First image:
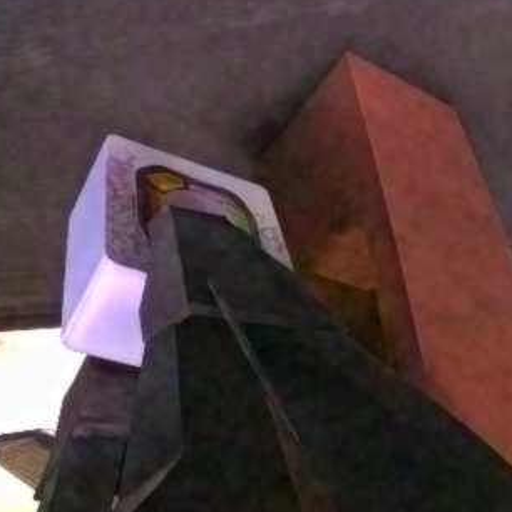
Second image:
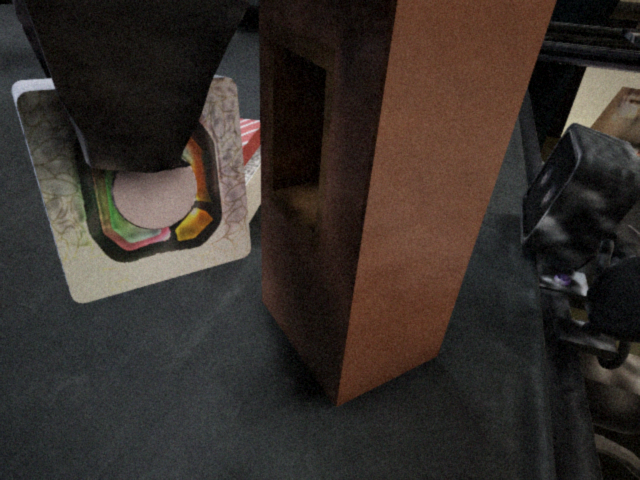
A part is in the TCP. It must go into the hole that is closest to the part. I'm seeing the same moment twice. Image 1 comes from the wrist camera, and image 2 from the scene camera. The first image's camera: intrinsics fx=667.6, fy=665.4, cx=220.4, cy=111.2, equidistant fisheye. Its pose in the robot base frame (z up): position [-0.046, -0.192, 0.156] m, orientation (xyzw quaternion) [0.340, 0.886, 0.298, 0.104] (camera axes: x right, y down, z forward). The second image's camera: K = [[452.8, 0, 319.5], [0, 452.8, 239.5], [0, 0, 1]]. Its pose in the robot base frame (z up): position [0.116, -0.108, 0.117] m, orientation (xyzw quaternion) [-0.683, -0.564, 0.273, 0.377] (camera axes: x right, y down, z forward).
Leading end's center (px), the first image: (258, 283)
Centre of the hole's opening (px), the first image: (337, 311)
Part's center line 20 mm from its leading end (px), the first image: (168, 257)
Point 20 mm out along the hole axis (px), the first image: (256, 285)
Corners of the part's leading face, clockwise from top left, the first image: (266, 188), (309, 315), (249, 390), (221, 259)
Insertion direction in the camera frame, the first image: [0.87, 0.39, 0.31]
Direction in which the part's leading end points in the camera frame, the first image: [0.88, 0.34, 0.32]
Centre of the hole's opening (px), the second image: (295, 141)
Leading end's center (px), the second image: (224, 162)
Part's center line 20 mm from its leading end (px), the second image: (134, 177)
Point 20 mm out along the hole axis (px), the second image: (217, 155)
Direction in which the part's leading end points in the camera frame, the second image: [0.83, -0.24, 0.49]
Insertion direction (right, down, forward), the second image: [0.85, -0.26, 0.45]
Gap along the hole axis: 18.8 mm
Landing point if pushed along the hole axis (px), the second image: (296, 148)
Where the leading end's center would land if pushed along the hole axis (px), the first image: (333, 307)
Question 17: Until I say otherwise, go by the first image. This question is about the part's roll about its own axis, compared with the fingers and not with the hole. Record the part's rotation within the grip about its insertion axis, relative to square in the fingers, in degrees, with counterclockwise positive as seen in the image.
+5.6°
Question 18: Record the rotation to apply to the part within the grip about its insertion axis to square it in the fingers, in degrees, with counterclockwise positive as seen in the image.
-5.6°
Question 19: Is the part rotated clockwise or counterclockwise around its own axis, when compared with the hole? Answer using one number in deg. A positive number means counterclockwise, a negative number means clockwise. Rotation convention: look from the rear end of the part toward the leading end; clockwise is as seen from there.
12.0
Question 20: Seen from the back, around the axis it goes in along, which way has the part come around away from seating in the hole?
Counterclockwise
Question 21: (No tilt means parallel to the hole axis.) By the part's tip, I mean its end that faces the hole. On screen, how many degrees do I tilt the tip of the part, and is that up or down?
2.9°, down
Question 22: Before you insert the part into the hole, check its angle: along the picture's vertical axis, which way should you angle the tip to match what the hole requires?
Down
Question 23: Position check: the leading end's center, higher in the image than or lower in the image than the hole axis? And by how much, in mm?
0.5 mm higher
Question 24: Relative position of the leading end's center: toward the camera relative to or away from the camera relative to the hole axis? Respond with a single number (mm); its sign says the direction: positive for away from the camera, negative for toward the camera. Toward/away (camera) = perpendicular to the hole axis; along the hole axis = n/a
1.8
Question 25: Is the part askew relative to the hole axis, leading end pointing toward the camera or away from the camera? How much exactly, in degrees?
0.1 deg away
